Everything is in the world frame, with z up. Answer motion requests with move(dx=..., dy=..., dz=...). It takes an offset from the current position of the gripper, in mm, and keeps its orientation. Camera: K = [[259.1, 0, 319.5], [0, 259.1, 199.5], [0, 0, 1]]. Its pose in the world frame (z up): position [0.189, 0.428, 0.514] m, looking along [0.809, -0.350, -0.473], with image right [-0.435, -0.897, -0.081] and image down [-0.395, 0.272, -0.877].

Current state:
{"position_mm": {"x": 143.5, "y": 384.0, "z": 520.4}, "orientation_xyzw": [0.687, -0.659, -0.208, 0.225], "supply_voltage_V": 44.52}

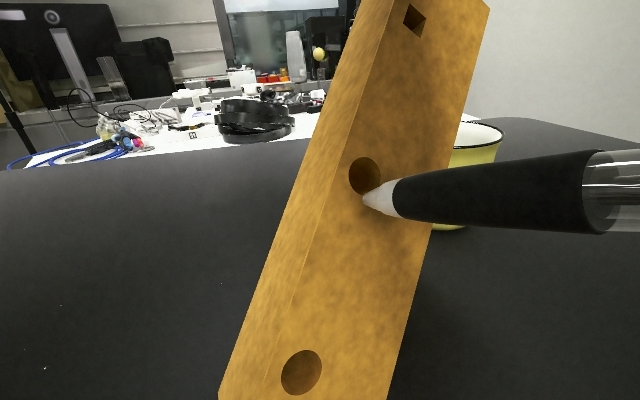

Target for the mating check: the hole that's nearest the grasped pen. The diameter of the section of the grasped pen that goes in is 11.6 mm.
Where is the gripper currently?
{"x": 143.5, "y": 384.0, "z": 520.4}

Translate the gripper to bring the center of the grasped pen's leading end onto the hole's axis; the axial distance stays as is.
move(dx=3.0, dy=-1.8, dz=6.5)
